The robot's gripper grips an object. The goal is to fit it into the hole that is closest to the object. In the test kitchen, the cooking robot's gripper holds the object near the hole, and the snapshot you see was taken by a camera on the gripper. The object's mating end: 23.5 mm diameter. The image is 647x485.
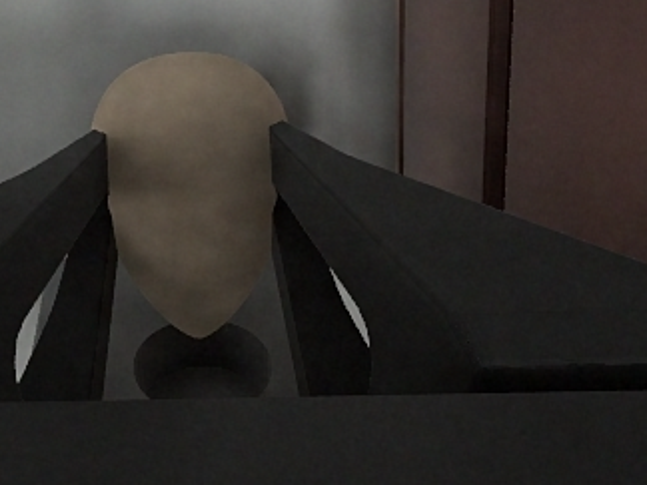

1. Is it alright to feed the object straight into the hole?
Not yet. Swing the object's back end 11° towards the camera, pivoting on its leading end. Shift the object 5.5 mm towards the camera. Then guide it straight in.
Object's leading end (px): (199, 337)
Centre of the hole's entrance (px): (201, 361)
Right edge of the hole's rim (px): (271, 360)
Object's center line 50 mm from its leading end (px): (186, 87)
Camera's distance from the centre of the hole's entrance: 12.2 cm
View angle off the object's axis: 64°
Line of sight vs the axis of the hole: 51°
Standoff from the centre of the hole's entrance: 1.1 mm
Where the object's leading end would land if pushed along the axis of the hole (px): (199, 342)
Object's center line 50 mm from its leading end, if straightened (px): (188, 94)
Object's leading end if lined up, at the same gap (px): (201, 356)
